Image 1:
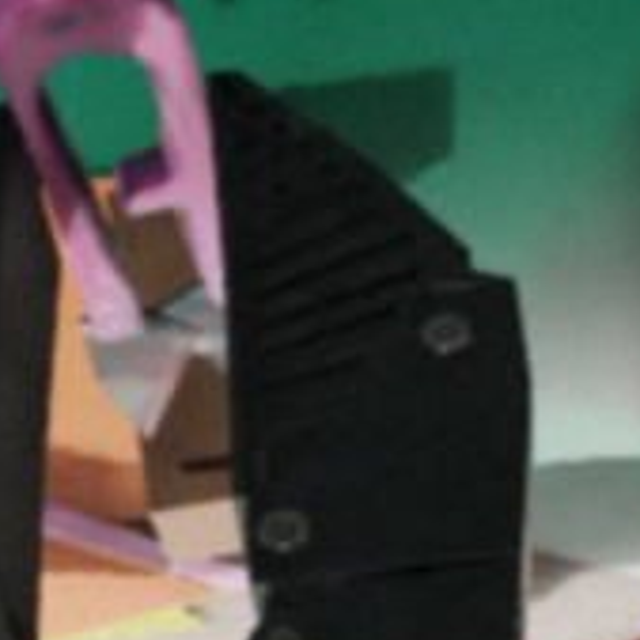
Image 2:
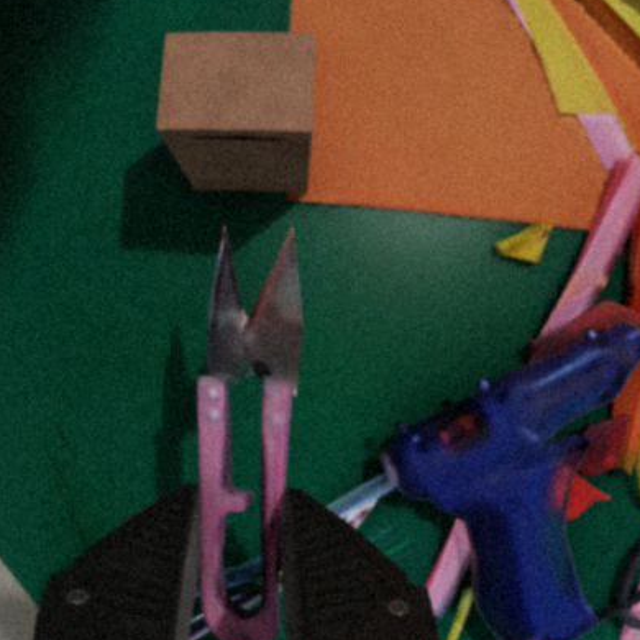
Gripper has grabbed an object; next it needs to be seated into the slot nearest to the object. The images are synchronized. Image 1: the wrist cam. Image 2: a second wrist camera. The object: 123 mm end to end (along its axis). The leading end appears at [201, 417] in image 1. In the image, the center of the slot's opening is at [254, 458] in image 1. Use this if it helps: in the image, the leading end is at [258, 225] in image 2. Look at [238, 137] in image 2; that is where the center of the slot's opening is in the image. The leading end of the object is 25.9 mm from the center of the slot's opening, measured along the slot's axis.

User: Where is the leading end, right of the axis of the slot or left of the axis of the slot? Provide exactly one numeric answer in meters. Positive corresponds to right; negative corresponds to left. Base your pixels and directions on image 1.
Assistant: -0.0068
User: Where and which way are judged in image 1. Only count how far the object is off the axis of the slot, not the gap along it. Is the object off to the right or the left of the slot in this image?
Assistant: The left
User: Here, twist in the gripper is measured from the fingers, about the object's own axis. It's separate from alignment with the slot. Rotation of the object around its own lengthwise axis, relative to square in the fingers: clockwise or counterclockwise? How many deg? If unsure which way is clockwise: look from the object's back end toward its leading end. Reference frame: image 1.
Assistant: counterclockwise, 15°
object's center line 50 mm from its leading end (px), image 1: [154, 283]
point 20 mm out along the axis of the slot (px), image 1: [243, 417]
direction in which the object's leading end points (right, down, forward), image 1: [0.17, 0.50, 0.85]
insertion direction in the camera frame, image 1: [0.16, 0.50, 0.85]
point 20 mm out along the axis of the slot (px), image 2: [235, 204]
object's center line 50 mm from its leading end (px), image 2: [252, 405]
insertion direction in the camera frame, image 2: [0.04, -1.00, 0.05]
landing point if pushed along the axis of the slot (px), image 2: [262, 137]
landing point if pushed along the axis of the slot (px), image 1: [219, 470]
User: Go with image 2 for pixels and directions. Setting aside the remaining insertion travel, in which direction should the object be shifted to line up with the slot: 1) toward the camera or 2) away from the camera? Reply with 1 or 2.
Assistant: 2
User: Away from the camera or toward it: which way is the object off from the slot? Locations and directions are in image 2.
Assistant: toward
